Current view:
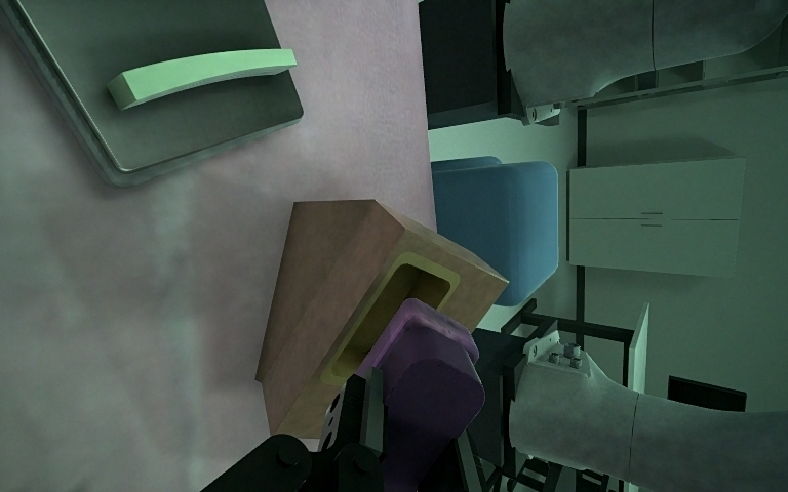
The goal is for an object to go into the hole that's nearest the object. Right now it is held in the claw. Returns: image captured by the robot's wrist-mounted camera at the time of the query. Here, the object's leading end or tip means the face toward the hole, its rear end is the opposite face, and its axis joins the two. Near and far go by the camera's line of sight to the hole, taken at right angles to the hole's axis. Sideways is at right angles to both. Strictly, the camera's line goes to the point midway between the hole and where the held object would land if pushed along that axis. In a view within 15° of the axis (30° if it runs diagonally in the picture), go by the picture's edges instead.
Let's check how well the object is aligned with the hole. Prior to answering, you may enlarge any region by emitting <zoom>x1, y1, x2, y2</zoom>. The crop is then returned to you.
<zoom>270, 180, 560, 470</zoom>
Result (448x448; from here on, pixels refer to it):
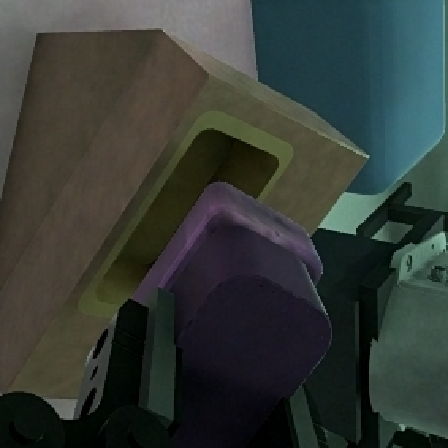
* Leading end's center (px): (200, 293)
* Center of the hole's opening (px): (188, 228)
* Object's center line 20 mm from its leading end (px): (206, 340)
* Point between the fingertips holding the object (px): (204, 367)
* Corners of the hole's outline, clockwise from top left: (203, 124), (284, 159), (176, 314), (88, 300)
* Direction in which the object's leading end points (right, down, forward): [-0.05, -0.25, 0.97]
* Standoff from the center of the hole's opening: 25.1 mm
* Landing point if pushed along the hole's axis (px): (166, 235)
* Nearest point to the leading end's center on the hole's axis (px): (225, 284)
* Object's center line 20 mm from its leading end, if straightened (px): (235, 351)
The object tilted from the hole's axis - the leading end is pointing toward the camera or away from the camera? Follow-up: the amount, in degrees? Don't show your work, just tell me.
23° away
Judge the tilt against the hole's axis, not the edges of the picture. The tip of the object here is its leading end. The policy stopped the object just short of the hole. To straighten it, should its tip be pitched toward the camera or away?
Its tip should be pitched toward the camera.
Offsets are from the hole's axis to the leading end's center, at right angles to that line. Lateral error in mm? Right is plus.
-7.1 mm
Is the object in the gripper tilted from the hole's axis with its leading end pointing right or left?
Right
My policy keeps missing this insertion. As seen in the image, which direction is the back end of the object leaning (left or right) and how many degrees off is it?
Left, 13 degrees
